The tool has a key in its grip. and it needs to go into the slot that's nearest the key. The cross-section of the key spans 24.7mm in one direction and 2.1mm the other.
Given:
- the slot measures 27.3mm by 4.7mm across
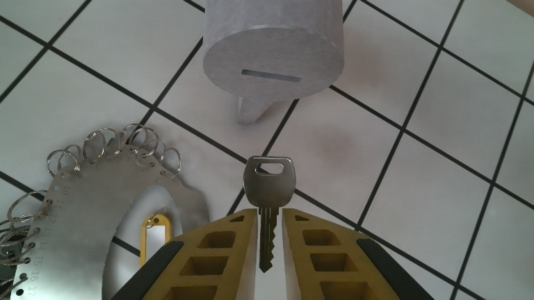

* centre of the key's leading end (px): (270, 156)
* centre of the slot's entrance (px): (272, 76)
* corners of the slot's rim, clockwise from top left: (242, 68), (302, 77), (298, 82), (241, 74)
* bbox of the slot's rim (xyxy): [241, 68, 302, 82]
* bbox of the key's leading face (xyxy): [248, 155, 292, 157]
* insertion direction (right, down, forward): [0.02, -0.99, 0.14]
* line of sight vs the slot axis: 62.0 deg
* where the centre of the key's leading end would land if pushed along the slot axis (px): (271, 85)
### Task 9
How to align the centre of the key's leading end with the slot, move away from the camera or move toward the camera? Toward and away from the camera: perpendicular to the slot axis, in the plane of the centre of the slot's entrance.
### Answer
toward
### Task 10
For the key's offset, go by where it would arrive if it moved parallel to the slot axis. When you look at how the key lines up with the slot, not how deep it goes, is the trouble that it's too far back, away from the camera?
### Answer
Yes
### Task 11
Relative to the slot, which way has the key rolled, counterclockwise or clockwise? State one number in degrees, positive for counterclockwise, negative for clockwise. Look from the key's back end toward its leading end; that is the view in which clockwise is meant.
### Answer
8.7
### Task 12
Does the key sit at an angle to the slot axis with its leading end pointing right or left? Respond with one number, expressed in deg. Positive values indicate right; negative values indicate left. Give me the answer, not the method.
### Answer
0.8
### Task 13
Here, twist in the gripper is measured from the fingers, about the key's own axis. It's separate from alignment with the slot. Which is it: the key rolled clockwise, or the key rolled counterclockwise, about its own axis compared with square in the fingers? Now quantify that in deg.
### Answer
6.1 deg clockwise
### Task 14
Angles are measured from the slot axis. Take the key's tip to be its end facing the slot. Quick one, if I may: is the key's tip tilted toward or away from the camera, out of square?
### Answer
Toward
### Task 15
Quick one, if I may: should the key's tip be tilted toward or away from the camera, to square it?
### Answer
Away
